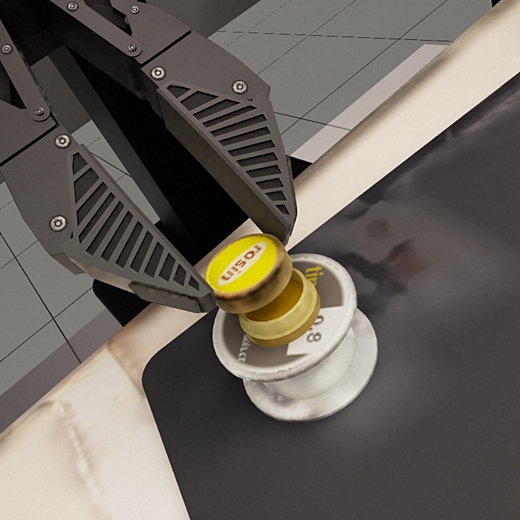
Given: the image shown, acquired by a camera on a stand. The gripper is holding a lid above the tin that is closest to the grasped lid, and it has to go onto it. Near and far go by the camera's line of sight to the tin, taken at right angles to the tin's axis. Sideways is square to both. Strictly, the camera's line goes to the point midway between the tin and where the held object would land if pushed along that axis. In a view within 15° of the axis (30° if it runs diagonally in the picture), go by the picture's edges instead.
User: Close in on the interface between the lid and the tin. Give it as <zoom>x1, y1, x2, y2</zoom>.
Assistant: <zoom>180, 220, 350, 390</zoom>
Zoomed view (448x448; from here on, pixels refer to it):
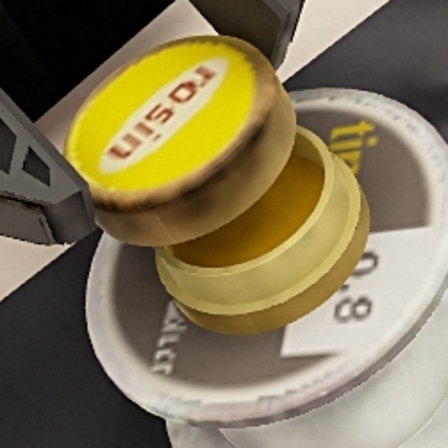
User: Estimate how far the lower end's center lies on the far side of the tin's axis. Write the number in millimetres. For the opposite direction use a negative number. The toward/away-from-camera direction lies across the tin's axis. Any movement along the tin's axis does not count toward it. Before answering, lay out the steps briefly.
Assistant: Lower end at (189, 154), tin at (238, 194)
Gap along the axis ≈ 8.7 mm
Pushed straight on, it lands at (214, 197)
Its miss has a component of 9.6 px farther from the camera
Scale that way ≈ 5.01 px/mm
Offset = 9.6 / 5.01 = 1.9 mm
=> 1.9
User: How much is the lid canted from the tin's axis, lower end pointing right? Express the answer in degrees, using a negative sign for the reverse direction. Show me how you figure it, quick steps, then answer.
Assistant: Lower end at (189, 154)
10 mm back along its center line: (156, 102)
If it were straight, that would be at (157, 102)
The difference has a component of 1.7 px left
At about 7.95 px/mm, that's 1.7 / 7.95 = 0.2 mm
Its top leans asin(0.2 / 10) = 1° that way, so its lower end points right
=> 1
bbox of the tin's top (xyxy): [147, 121, 332, 274]
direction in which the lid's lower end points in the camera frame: [0.40, 0.67, 0.62]
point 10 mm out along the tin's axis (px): (209, 144)
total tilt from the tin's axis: 1°
